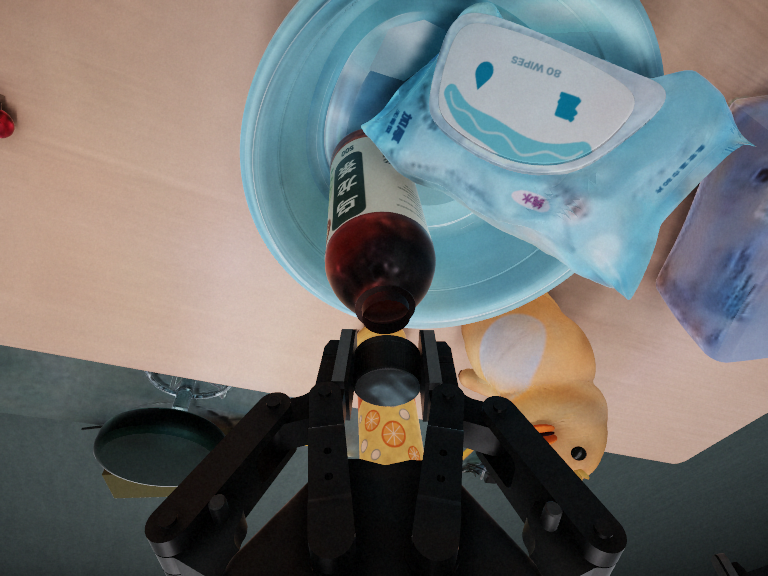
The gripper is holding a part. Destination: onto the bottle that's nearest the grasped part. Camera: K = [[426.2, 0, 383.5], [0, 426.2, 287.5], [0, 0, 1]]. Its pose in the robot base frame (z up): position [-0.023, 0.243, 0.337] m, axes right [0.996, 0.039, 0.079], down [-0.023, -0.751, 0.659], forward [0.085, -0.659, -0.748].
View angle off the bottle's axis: 44 degrees
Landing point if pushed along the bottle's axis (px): (381,306)
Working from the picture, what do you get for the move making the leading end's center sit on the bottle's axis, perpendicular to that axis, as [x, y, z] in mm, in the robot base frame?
[1.9, -1.6, 0.0]
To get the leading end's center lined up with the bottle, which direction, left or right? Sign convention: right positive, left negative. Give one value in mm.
1.7
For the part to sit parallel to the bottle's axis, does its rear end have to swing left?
No
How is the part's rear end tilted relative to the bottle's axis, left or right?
Left
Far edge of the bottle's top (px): (387,329)
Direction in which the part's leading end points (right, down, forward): [0.02, -0.67, 0.75]
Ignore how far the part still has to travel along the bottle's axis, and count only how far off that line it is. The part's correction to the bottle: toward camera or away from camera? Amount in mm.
Away from camera, 1.8 mm.
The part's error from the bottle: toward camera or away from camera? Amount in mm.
Toward camera, 1.8 mm.
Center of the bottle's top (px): (385,308)
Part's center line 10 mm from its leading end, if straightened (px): (389,374)
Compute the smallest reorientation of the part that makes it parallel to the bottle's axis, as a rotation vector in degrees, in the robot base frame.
[-1, 5, 0]
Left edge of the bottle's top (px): (354,312)
